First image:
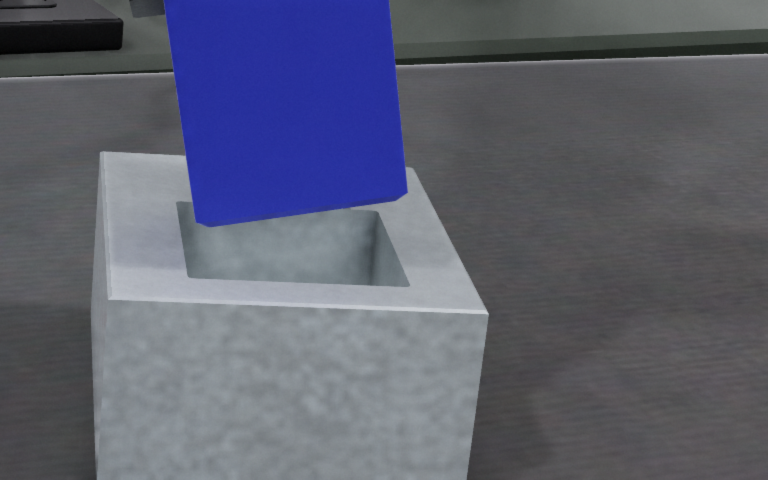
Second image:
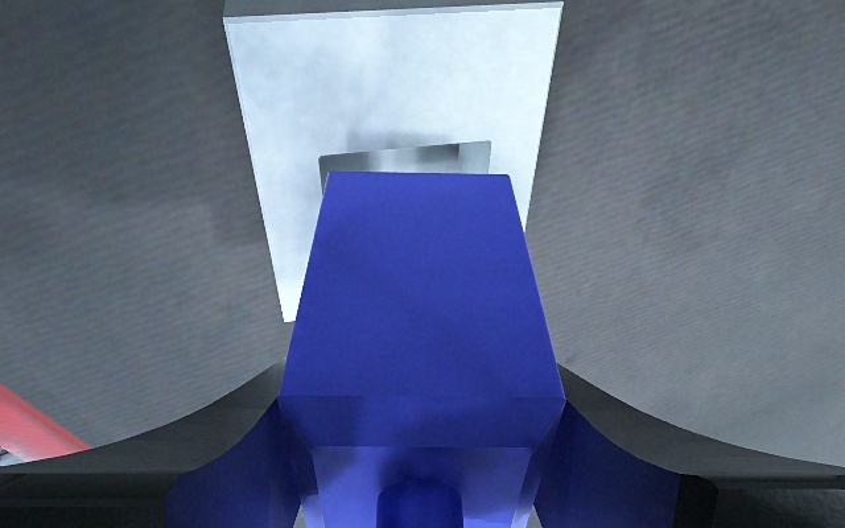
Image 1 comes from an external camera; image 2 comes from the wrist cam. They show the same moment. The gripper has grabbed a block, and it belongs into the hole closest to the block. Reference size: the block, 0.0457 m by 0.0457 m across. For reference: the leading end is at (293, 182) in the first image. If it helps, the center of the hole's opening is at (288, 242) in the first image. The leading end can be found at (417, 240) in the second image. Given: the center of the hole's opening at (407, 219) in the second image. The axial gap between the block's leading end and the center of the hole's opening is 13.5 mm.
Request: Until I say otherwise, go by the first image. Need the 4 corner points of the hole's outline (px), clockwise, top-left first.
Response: (175, 201), (377, 210), (411, 287), (187, 278)
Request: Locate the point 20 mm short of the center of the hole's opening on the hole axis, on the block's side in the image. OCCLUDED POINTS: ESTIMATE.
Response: (296, 158)
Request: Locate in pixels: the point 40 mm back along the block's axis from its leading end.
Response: (272, 8)
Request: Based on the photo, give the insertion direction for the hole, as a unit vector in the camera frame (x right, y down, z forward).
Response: [-0.11, 0.93, 0.34]
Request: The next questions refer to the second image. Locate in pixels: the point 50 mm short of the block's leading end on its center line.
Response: (418, 386)
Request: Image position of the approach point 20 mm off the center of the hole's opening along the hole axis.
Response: (421, 262)
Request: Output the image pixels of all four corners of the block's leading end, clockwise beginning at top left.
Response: (330, 168), (507, 171), (489, 299), (341, 297)
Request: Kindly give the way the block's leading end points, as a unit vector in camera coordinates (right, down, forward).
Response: [-0.01, -0.65, 0.76]
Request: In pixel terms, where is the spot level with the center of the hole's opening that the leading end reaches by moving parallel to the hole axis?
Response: (407, 212)
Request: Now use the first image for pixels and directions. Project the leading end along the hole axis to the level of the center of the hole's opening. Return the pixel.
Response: (287, 238)
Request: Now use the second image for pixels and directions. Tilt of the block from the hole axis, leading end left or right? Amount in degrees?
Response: Right, 11 deg
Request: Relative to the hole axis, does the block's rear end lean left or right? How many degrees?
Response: Left, 11 deg
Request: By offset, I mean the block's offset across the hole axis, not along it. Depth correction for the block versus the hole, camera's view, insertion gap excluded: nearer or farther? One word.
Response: farther
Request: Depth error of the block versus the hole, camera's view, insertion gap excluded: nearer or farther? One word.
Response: nearer
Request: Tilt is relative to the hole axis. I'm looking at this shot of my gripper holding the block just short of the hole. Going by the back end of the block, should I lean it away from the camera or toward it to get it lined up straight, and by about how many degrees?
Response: Away from the camera, 3°
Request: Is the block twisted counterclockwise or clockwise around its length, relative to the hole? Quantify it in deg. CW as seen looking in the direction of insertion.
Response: Clockwise, 1 deg
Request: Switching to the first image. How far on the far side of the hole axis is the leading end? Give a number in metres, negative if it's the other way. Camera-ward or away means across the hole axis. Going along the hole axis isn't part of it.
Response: 0.003
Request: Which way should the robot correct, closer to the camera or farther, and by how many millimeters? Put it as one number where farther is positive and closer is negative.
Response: -3 mm
